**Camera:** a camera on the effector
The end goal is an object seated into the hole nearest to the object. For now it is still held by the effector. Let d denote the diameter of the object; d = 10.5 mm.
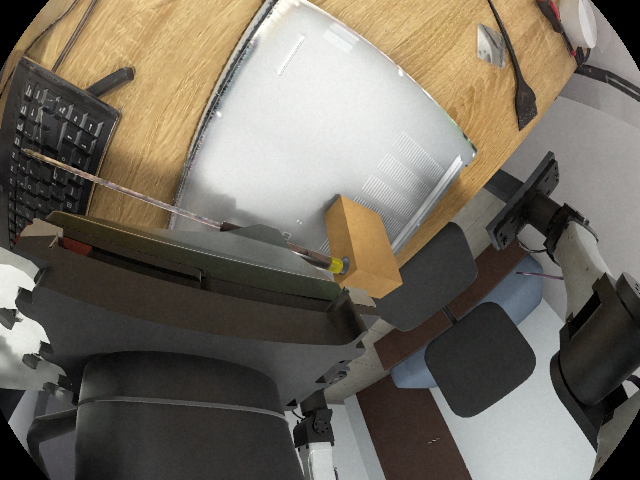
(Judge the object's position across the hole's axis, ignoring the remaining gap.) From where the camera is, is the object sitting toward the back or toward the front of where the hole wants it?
front
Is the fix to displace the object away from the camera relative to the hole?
Yes
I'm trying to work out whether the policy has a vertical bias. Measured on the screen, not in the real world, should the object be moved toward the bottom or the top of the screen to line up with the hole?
Top
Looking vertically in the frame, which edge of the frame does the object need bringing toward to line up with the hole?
The top edge
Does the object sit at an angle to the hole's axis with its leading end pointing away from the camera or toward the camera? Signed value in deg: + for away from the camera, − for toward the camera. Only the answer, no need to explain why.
1
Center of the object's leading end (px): (339, 267)
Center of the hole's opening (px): (343, 265)
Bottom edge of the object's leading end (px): (337, 273)
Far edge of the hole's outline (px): (339, 264)
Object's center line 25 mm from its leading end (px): (310, 257)
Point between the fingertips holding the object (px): (252, 234)
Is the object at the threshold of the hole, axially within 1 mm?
No
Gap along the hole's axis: 0.52 cm
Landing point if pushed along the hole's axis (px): (345, 268)
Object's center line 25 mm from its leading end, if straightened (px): (309, 257)
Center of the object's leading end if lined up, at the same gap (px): (338, 264)
